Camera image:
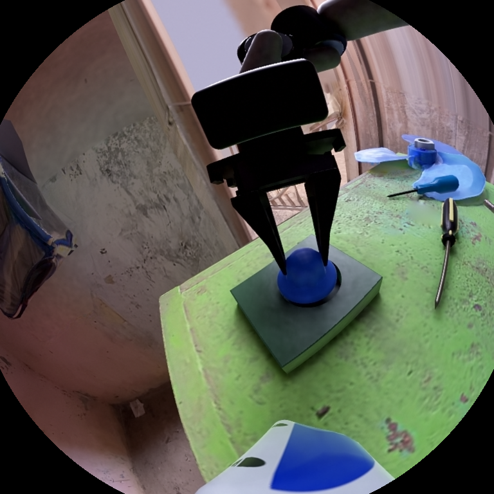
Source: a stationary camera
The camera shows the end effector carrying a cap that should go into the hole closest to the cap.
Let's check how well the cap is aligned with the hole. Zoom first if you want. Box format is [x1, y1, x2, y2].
[250, 190, 380, 320]
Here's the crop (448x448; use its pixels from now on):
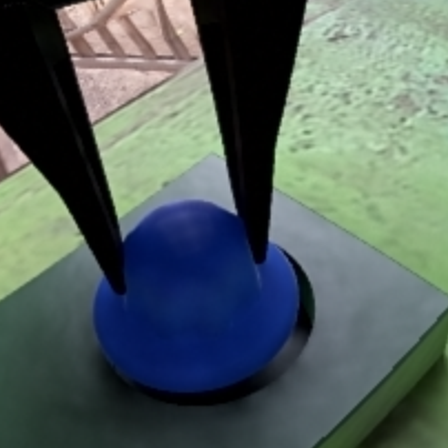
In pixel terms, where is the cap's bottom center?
[195, 303]
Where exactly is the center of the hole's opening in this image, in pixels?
[206, 310]
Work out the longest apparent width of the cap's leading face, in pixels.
206
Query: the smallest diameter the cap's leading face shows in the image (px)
160
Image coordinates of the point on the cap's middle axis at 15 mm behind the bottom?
[188, 266]
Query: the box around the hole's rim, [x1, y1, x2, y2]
[100, 231, 314, 406]
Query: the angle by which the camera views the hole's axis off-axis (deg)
39
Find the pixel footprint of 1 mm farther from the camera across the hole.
2.9
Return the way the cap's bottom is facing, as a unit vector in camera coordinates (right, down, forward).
[0.33, 0.74, 0.59]
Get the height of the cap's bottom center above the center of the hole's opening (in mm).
3.3
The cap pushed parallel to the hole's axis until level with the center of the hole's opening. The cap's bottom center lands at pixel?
[196, 310]
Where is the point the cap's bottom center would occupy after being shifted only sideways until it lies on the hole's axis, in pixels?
[204, 302]
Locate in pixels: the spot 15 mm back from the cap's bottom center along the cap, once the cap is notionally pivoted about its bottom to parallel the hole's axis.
[187, 266]
